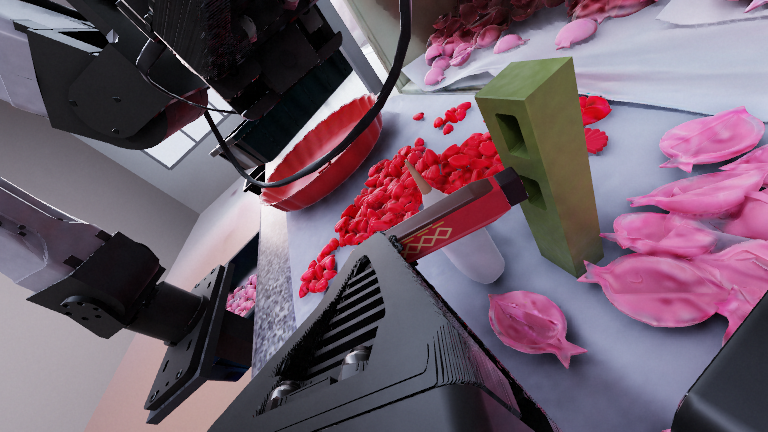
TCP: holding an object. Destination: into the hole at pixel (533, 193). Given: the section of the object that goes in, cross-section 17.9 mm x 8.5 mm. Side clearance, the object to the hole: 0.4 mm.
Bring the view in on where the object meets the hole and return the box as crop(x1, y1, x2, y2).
crop(330, 70, 610, 350)
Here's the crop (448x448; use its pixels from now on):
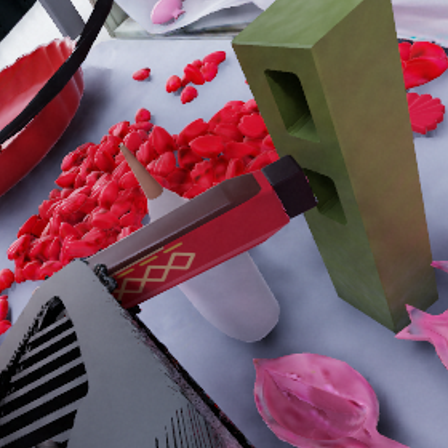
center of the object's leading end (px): [304, 179]
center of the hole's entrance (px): [325, 197]
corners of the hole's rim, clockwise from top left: [300, 166], [332, 178], [349, 227], [319, 213]
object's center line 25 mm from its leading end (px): [206, 231]
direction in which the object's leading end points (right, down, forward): [0.80, -0.48, -0.36]
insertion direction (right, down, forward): [0.74, -0.67, -0.03]
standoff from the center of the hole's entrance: 4.9 mm
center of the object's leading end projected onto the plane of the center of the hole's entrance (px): [320, 164]
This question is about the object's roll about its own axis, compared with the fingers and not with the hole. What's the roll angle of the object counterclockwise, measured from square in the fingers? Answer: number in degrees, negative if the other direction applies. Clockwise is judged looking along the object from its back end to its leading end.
-9
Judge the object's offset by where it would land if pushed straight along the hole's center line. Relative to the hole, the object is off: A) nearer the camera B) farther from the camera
A
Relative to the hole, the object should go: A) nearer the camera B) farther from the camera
B
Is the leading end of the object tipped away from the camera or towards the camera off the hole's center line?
towards
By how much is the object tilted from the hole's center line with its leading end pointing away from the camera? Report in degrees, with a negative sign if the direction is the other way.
-16
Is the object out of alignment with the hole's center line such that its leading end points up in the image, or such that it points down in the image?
down
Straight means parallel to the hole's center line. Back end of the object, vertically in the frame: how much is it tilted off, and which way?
15°, up
